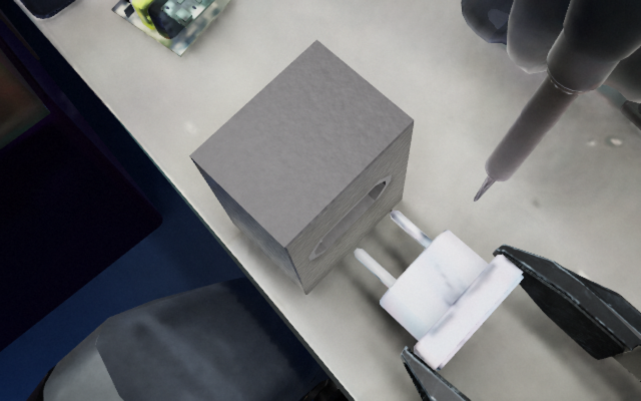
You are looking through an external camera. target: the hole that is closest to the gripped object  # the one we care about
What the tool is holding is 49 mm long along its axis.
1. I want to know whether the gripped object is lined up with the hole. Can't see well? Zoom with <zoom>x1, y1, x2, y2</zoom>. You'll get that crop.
<zoom>260, 111, 550, 401</zoom>
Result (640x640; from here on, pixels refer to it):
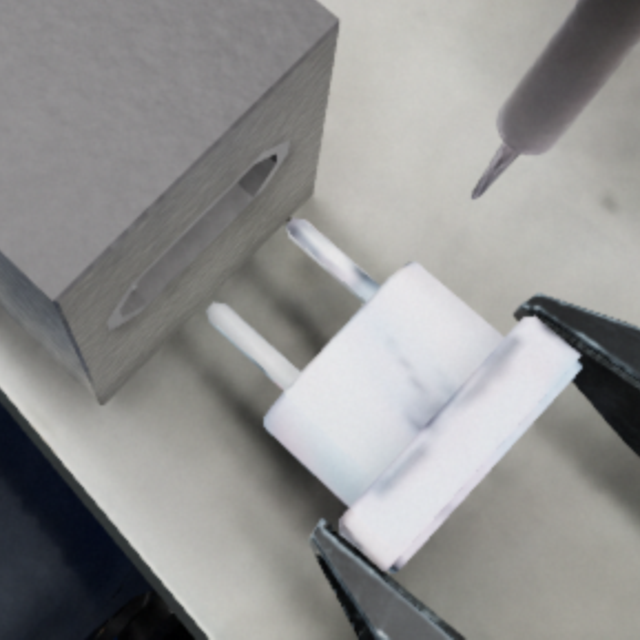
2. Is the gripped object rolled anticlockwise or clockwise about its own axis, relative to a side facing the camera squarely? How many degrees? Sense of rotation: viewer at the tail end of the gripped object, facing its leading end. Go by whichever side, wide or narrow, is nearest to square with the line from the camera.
Clockwise, 6°
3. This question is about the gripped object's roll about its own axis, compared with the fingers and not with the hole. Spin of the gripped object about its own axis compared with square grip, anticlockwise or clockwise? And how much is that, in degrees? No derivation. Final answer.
Anticlockwise, 8°
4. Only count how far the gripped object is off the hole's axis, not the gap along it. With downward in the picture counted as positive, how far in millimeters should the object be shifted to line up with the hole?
+2.0 mm
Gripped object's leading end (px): [250, 264]
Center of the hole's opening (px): [200, 235]
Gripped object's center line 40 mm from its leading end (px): [440, 435]
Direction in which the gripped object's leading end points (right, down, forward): [-0.71, -0.65, 0.27]
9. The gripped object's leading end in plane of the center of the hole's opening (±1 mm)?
No
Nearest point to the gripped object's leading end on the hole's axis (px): [241, 273]
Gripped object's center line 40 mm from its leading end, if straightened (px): [439, 436]
